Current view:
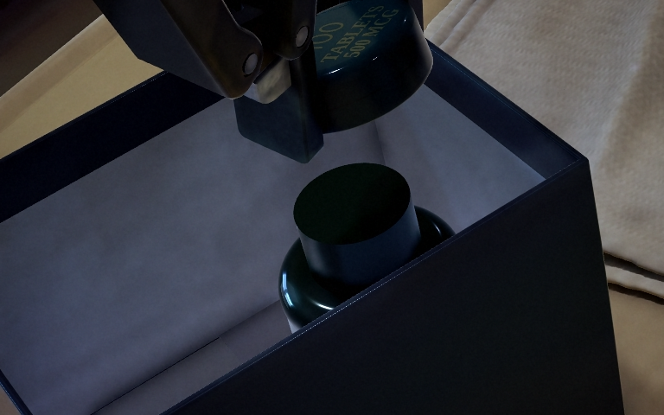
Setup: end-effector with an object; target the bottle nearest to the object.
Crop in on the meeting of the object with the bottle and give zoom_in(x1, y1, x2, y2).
zoom_in(150, 0, 540, 390)
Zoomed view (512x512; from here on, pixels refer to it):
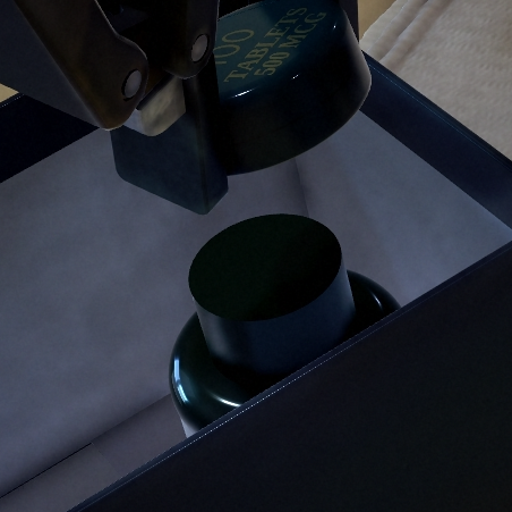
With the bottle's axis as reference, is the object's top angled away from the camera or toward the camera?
away
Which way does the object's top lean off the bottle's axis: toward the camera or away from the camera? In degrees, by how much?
away, 11.4°
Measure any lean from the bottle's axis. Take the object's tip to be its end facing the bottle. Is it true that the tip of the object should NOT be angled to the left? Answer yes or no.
no
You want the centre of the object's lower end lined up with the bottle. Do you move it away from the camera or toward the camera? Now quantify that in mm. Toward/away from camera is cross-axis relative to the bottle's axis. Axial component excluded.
toward, 5 mm
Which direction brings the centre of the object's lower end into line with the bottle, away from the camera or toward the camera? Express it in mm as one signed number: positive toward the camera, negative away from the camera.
5
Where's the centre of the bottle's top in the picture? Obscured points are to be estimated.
[264, 266]
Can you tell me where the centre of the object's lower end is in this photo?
[276, 116]
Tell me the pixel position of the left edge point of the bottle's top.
[188, 286]
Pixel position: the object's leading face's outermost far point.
[266, 72]
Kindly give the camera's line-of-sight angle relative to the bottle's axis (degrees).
49.1°
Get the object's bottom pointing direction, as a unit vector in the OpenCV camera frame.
[0.39, 0.78, 0.48]
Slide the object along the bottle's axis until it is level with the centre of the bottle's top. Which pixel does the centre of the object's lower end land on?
[306, 236]
